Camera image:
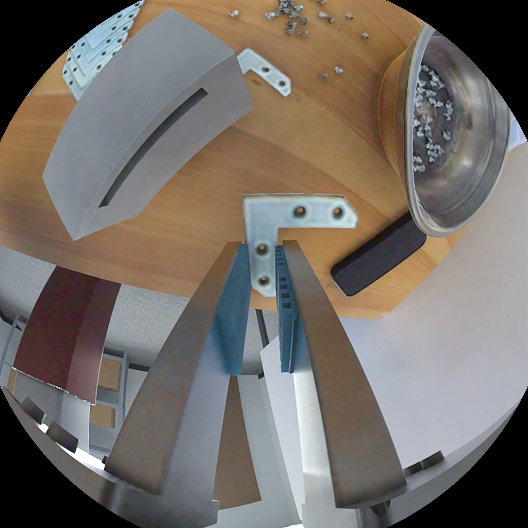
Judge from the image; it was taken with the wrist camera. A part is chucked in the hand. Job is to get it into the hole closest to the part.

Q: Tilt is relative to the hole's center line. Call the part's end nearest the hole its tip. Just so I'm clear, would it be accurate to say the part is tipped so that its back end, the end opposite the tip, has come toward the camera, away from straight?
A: No
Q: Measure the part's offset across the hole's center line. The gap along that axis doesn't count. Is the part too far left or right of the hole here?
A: right
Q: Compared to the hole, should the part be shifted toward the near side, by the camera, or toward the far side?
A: Toward the near side, 15 mm.
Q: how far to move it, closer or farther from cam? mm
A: closer, 15 mm
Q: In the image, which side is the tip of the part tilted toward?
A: Left
